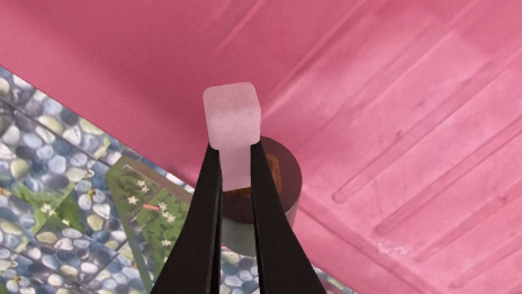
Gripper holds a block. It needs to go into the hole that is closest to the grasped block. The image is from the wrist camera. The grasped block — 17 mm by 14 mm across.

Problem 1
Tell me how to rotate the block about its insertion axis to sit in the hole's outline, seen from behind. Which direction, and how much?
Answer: Clockwise, 9.0 degrees
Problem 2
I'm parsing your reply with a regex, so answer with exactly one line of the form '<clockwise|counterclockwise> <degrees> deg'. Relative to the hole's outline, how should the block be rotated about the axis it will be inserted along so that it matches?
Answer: clockwise 9.0 deg
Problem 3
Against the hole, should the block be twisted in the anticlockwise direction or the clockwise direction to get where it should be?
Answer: clockwise
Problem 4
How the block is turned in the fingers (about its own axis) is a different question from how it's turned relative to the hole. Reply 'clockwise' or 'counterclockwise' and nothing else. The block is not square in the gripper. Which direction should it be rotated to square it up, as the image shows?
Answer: clockwise
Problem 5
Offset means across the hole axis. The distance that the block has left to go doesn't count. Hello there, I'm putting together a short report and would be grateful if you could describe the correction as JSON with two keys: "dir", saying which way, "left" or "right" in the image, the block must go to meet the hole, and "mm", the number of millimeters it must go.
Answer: {"dir": "right", "mm": 6.8}
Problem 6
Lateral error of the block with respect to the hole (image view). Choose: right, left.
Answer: Left
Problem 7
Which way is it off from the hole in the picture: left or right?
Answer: Left
